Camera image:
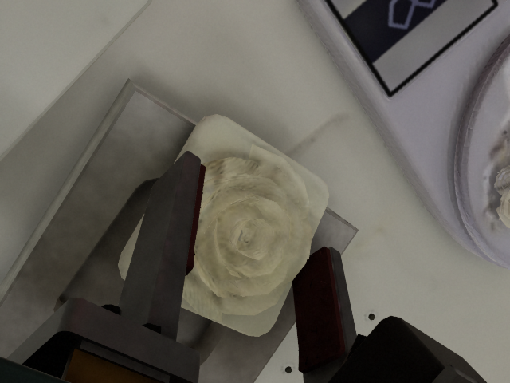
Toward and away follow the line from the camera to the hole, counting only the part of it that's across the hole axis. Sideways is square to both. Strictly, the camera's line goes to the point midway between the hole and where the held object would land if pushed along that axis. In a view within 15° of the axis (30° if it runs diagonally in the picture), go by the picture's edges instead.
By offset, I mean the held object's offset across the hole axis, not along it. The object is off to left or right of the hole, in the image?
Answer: Right
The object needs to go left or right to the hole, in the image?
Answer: Left
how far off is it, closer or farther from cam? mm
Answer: closer, 16 mm
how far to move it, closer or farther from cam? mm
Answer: farther, 16 mm
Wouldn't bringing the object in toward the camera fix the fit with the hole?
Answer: No
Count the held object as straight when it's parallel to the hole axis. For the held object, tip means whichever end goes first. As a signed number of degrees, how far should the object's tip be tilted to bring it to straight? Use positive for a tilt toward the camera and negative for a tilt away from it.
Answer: +8°
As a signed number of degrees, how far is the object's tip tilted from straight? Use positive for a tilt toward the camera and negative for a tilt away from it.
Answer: -8°
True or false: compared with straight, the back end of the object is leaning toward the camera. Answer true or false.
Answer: true
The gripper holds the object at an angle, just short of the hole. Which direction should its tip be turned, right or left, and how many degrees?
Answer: Right, 16 degrees
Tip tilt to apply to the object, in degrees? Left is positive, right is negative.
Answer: -16°
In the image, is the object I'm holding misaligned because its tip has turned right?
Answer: No
